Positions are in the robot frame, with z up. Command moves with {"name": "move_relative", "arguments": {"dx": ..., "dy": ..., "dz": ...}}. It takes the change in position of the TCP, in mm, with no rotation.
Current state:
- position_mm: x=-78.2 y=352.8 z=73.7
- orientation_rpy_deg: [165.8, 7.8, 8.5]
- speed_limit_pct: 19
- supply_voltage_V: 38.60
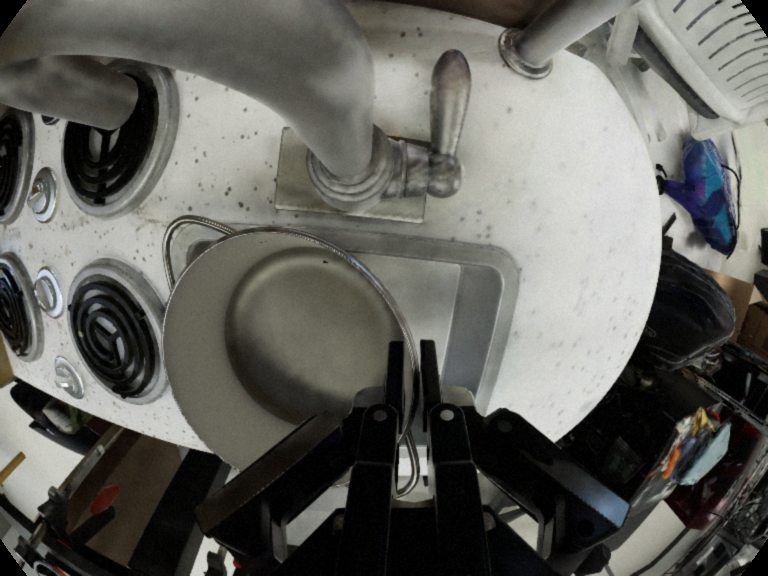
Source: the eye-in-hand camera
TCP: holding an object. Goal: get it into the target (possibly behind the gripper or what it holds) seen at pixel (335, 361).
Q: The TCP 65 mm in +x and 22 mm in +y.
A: {"name": "move_relative", "arguments": {"dx": 65.0, "dy": 22.0, "dz": 0.0}}
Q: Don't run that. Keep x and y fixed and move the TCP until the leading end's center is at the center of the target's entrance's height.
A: {"name": "move_relative", "arguments": {"dx": 0.0, "dy": 0.0, "dz": -23.6}}
